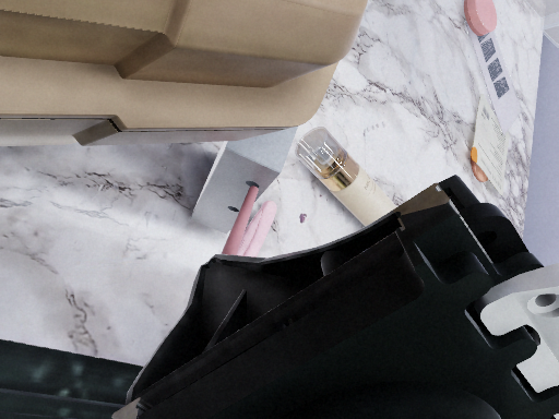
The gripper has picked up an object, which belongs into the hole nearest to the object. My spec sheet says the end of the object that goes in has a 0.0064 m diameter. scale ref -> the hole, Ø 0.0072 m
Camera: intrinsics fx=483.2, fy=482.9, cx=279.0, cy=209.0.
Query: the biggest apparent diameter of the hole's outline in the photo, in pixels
14

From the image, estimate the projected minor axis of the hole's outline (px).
5

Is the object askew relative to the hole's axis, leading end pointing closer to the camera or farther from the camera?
Farther

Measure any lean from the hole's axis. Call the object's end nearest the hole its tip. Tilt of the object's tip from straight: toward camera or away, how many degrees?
Away, 25°

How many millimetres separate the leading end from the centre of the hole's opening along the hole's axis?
3.0 mm

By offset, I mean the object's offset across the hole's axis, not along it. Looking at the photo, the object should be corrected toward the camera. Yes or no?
No

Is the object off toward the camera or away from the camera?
toward the camera

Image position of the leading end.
(254, 188)

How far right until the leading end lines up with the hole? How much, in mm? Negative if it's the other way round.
-1.6

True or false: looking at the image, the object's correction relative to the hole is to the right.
False

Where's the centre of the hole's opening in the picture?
(252, 184)

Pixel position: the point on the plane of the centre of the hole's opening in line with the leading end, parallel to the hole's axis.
(256, 183)

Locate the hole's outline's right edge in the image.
(259, 187)

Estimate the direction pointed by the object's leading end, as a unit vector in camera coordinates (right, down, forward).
[0.21, -0.67, 0.72]

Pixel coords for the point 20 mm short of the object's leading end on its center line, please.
(243, 215)
